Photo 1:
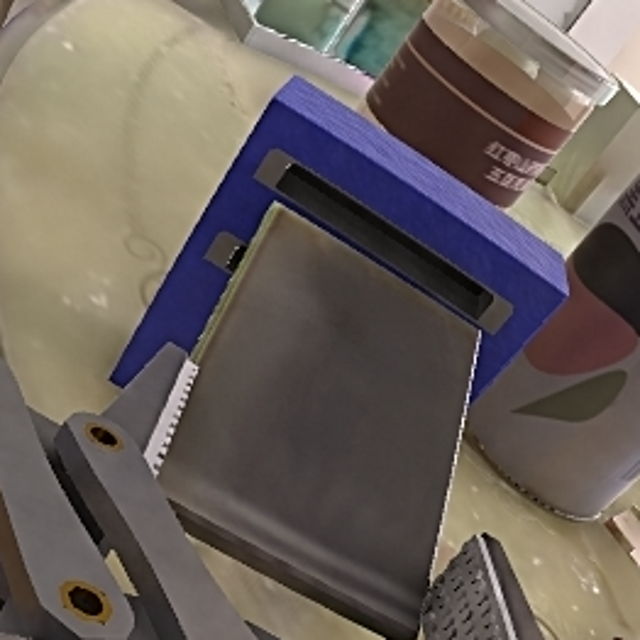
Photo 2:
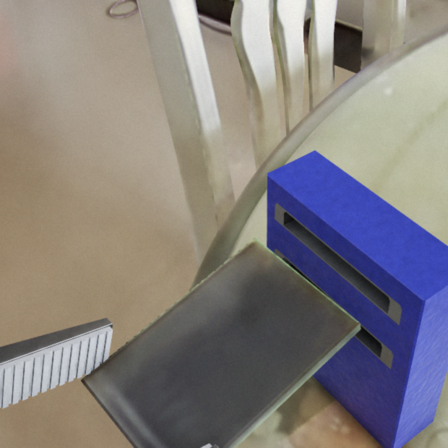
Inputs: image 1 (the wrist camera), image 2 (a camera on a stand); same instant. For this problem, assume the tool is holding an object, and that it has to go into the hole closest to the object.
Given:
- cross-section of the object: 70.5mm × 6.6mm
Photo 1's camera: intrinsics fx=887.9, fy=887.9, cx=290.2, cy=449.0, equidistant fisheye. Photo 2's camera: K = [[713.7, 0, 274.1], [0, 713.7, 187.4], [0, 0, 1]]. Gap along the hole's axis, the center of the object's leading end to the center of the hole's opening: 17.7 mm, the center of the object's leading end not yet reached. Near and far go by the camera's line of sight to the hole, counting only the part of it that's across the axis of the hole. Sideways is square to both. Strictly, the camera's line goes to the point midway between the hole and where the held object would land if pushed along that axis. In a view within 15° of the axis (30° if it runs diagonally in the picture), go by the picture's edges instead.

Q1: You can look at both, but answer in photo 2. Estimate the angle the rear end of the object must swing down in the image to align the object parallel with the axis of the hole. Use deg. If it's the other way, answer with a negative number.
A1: -10

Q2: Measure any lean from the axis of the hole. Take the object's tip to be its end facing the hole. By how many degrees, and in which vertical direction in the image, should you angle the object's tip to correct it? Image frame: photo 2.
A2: 10° down

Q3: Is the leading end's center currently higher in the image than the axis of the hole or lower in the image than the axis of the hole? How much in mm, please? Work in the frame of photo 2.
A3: lower, 1.7 mm

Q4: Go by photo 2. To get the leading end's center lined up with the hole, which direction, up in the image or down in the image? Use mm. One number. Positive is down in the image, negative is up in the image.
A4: -1.7

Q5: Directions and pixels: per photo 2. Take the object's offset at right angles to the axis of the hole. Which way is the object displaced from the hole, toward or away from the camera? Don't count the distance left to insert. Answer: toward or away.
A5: away

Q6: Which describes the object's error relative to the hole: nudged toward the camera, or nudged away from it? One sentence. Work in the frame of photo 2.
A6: It's nudged away from the camera.

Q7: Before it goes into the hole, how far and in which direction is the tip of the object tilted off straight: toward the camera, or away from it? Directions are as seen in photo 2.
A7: 9° toward the camera

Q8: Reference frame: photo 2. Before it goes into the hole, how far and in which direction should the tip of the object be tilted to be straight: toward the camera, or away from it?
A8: 9° away from the camera
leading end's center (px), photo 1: x=377, y=271
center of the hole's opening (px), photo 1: x=387, y=241
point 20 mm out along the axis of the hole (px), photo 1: x=379, y=268
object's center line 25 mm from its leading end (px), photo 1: x=358, y=327
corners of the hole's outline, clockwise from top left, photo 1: x=291, y=160, x=496, y=297, x=476, y=320, x=274, y=187
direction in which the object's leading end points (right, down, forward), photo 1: [0.27, -0.73, 0.63]
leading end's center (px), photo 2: x=304, y=280
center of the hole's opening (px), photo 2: x=333, y=259
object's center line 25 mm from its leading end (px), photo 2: x=265, y=314
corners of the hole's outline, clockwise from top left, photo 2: x=283, y=210, x=390, y=298, x=387, y=314, x=283, y=225
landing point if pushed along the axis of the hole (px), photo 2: x=333, y=263
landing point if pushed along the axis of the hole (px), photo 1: x=384, y=248

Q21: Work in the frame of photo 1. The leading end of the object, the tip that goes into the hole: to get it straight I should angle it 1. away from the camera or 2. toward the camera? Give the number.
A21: 1

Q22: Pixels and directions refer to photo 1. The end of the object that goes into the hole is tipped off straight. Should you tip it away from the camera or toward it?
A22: away
